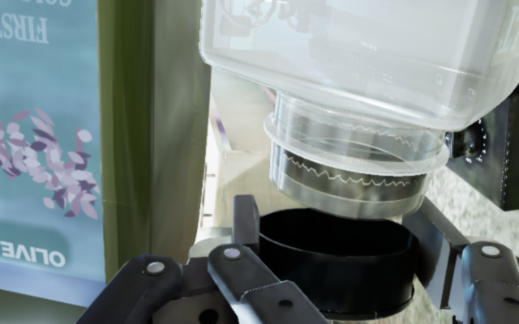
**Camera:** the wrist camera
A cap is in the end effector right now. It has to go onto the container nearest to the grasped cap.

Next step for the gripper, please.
Tilt the cap's back end 6 degrees to the left and 12 degrees away from the viewer, pivoting on its leading end. Then guide it straight on.
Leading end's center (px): [333, 228]
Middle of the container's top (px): [344, 182]
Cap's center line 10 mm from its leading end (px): [331, 257]
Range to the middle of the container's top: 15.6 cm
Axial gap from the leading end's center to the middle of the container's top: 16.7 mm
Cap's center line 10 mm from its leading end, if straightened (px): [328, 254]
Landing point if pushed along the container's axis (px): [342, 183]
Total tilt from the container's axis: 14 degrees
